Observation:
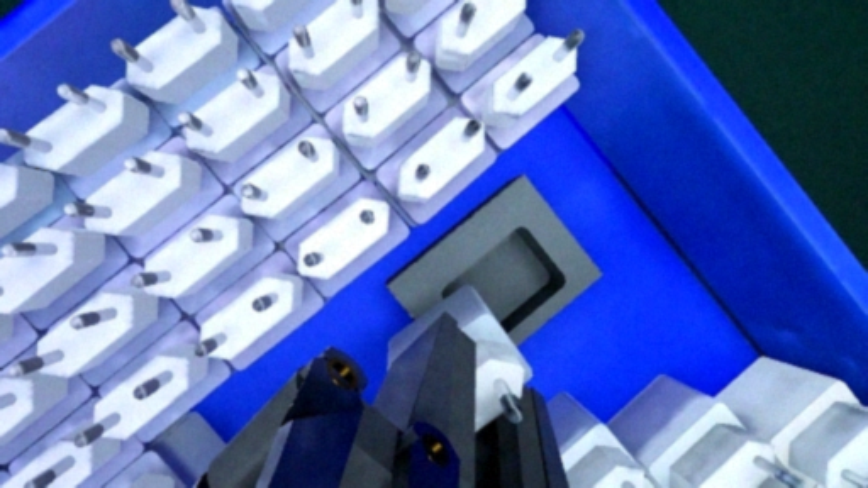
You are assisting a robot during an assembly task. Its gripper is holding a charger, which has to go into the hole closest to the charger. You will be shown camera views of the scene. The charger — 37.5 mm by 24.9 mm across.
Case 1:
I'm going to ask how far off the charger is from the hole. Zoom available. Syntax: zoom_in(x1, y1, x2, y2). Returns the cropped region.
zoom_in(250, 108, 630, 488)
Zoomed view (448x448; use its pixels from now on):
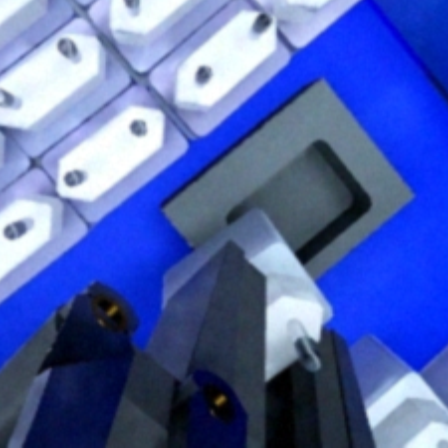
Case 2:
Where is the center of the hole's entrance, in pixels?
(299, 211)
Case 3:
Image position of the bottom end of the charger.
(231, 270)
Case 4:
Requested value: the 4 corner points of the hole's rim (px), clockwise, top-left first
(221, 217), (321, 135), (376, 204), (277, 287)
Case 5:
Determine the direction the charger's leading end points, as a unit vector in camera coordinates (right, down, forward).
[-0.07, -0.13, 0.99]
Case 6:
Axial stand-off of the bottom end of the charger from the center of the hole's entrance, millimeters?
Unclear from nearly end-on: roughly 0 to 15 mm. A side view would help.
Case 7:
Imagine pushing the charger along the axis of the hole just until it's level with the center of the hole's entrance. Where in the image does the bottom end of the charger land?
(231, 269)
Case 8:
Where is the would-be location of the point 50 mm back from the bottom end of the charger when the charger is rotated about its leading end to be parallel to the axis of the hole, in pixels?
(256, 309)
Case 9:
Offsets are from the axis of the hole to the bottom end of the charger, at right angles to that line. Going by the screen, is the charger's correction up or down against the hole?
The correction is up on the screen.
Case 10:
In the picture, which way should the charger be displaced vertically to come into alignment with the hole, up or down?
Up
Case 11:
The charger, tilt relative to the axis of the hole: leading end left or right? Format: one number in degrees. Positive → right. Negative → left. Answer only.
1
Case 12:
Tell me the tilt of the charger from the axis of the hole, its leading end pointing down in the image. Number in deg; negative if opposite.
-7
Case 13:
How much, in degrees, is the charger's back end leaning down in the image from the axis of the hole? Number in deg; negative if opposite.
7
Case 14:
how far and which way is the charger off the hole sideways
22.0 mm left
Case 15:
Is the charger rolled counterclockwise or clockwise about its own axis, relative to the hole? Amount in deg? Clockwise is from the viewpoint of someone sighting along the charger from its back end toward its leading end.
clockwise, 3°
